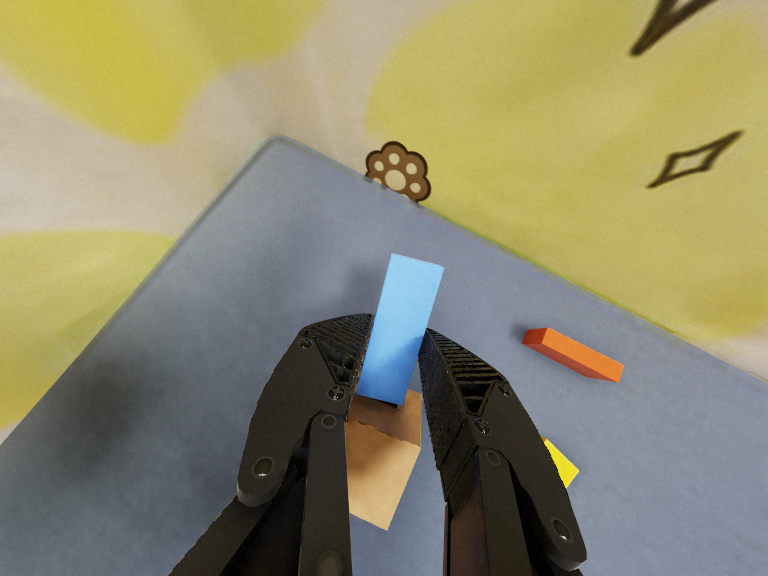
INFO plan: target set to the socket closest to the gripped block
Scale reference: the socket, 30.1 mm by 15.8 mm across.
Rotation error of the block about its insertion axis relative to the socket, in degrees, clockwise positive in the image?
-7.7
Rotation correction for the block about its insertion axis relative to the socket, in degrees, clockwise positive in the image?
+7.7
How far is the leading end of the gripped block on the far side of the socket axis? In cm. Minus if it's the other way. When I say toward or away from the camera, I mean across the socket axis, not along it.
-0.74
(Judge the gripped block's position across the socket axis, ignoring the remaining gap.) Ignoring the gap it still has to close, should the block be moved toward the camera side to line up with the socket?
No
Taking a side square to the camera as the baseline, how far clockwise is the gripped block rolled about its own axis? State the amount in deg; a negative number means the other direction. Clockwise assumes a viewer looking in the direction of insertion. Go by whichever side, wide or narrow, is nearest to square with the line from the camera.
-6.5
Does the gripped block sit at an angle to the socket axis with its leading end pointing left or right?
Right
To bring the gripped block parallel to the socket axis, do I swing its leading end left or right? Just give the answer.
Left
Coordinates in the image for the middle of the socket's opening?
(378, 392)
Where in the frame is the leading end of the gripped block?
(379, 392)
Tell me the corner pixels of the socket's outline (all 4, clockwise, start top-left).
(360, 377), (401, 394), (399, 409), (353, 390)
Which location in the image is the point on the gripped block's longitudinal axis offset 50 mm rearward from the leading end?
(400, 316)
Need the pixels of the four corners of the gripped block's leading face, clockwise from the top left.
(358, 380), (401, 391), (402, 406), (355, 394)
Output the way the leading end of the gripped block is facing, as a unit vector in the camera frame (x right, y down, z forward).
[-0.24, 0.95, 0.19]
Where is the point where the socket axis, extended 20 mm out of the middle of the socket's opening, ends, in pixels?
(388, 365)
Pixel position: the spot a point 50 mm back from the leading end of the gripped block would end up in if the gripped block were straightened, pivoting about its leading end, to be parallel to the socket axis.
(405, 318)
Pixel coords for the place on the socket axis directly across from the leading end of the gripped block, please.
(381, 385)
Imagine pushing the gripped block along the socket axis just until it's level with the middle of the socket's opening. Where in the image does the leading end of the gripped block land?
(377, 399)
